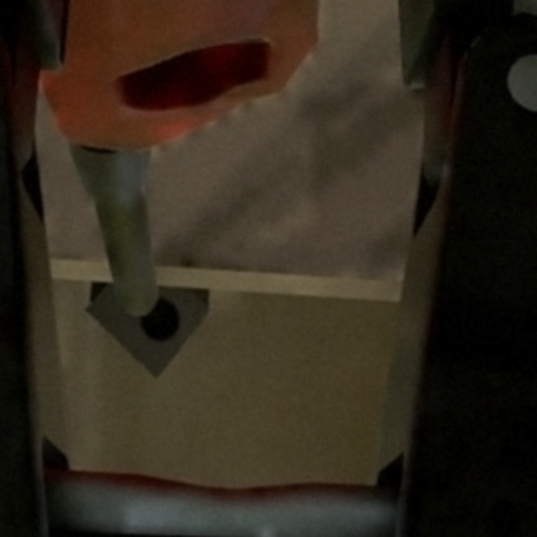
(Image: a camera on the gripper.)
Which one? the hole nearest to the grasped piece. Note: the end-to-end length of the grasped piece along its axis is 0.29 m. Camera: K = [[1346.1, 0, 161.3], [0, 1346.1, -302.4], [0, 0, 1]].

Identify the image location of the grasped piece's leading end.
(137, 294)
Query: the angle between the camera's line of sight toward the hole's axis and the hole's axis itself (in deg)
2 degrees
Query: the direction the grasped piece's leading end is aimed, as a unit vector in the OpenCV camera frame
[0.02, 0.58, 0.82]
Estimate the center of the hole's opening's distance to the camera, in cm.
50.9 cm
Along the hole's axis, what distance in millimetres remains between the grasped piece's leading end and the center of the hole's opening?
Unclear from nearly end-on: probably 129 to 181 mm. A look from the side would settle it.
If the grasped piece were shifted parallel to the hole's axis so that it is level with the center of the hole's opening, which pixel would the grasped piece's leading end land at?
(144, 320)
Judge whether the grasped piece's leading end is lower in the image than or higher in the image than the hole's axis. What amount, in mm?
lower, 0.7 mm
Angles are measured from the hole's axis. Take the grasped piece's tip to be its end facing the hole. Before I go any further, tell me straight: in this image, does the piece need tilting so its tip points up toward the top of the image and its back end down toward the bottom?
Yes
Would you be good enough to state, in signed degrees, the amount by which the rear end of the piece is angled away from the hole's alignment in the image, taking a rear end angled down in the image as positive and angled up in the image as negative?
-8°
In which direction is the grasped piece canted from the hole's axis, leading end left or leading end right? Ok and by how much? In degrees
right, 1 degree
